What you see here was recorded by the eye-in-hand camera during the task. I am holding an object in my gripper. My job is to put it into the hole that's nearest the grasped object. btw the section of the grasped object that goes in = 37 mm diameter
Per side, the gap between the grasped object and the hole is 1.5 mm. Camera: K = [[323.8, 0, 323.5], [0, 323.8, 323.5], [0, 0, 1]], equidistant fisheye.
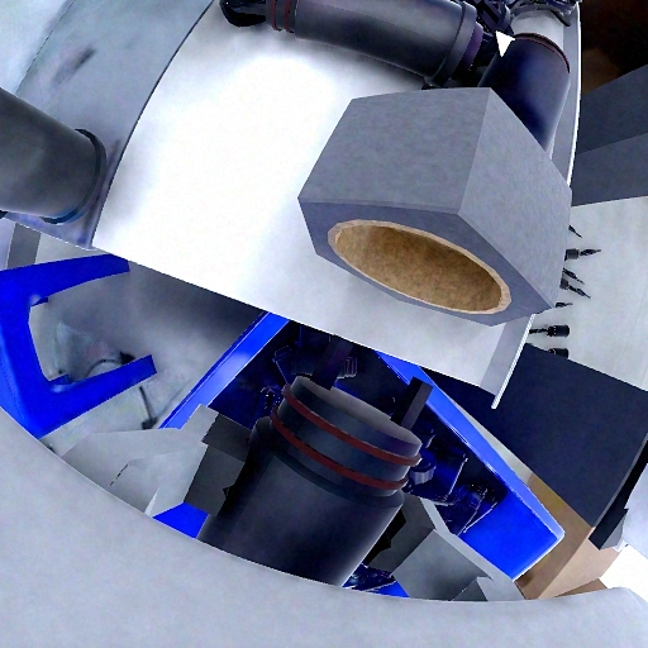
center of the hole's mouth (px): (416, 274)
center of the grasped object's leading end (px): (384, 361)
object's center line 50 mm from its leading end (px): (288, 526)
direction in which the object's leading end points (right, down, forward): [0.47, -0.88, 0.06]
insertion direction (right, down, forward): [0.39, -0.92, 0.08]
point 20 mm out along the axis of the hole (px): (384, 357)
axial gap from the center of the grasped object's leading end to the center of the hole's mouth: 20.4 mm
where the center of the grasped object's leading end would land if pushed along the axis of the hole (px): (414, 283)
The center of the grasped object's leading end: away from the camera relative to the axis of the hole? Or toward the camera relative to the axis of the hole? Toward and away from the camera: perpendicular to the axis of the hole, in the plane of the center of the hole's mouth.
away
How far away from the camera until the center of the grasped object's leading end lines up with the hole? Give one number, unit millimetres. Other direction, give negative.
-7.6
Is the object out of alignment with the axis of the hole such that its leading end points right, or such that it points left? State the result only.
right
